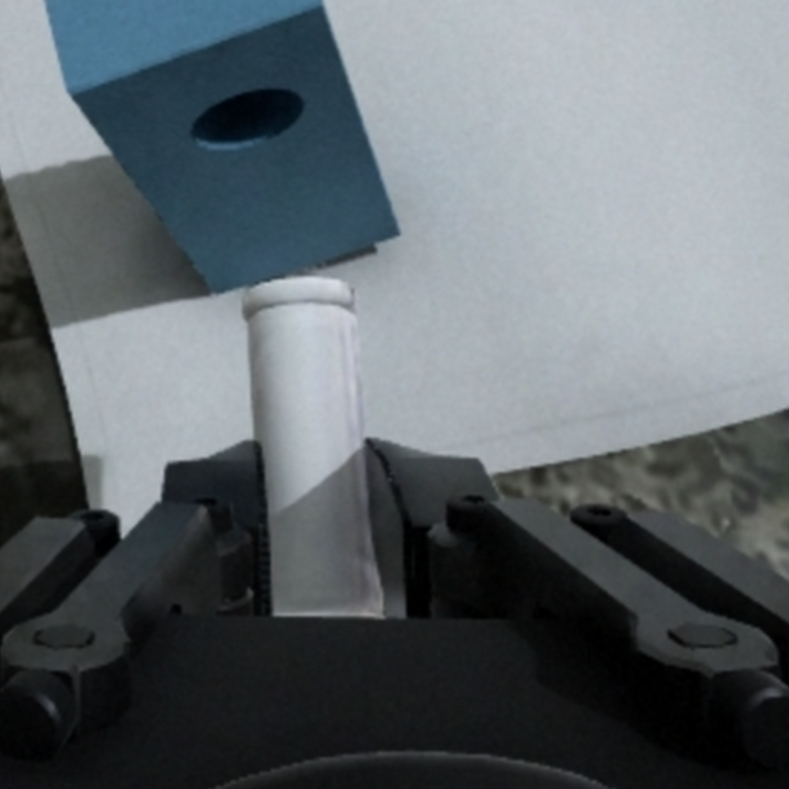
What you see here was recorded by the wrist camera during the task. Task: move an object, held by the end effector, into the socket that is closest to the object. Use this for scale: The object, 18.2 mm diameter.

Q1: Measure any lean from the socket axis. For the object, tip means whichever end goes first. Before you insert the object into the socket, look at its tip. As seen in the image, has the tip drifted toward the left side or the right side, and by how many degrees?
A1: The right side, 13 degrees
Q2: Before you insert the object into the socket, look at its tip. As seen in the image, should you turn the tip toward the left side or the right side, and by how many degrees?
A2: The left side, 13 degrees
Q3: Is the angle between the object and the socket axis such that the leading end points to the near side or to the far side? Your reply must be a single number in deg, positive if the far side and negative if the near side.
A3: -3
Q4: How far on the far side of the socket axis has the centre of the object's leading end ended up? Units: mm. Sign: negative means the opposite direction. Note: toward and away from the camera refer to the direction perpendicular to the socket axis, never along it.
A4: +6.4
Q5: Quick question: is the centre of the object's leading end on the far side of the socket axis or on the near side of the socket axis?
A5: Far side
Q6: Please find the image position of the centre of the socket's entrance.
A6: (247, 120)
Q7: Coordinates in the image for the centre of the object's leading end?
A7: (298, 293)
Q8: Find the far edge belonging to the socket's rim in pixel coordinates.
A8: (255, 144)
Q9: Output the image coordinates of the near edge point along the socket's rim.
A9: (239, 93)
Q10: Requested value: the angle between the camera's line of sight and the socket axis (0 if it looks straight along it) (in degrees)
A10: 63°
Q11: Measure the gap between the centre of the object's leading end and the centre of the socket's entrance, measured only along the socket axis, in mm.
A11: 29.1 mm
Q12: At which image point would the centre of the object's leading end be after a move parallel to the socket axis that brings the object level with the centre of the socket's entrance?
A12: (249, 137)
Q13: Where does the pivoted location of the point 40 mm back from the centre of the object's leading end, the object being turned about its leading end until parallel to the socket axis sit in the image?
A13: (376, 542)
